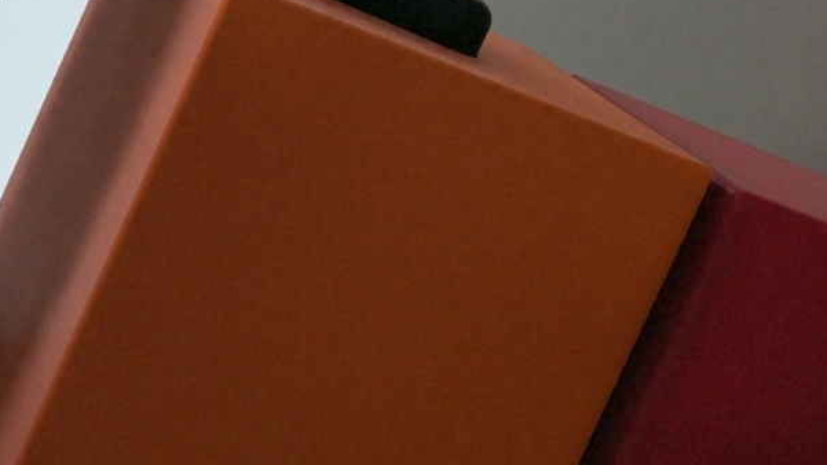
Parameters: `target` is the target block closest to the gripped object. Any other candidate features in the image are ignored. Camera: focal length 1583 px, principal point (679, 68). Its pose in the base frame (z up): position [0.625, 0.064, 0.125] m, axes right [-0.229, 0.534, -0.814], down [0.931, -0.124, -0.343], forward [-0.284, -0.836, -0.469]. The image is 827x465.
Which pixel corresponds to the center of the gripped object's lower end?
(517, 306)
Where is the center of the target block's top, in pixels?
(547, 324)
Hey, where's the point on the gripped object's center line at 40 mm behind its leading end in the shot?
(166, 196)
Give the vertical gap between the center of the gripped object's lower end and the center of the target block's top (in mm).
2.7 mm
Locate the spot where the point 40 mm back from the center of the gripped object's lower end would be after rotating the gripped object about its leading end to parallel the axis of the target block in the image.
(161, 193)
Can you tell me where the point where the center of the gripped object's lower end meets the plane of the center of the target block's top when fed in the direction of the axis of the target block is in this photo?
(538, 313)
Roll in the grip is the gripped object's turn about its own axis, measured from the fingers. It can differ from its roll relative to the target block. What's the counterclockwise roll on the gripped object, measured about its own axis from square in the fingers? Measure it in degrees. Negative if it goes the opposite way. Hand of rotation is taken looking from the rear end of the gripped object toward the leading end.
+1
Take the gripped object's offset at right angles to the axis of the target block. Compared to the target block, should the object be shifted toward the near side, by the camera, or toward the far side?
Toward the near side, 2.9 mm.
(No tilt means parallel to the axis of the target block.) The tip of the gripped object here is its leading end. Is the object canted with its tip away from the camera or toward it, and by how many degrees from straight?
Tip away from the camera, 3°
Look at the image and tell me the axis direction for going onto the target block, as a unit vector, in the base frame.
[0.00, 0.00, -1.00]
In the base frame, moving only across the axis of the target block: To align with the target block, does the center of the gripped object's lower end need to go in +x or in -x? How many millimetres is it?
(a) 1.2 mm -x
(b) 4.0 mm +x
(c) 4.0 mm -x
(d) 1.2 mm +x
d
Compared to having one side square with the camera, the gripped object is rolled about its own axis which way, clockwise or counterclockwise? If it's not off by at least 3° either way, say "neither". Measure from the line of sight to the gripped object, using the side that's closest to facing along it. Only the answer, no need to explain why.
Clockwise
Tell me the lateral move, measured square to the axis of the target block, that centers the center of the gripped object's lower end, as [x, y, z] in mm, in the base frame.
[1.2, 2.7, 0.0]
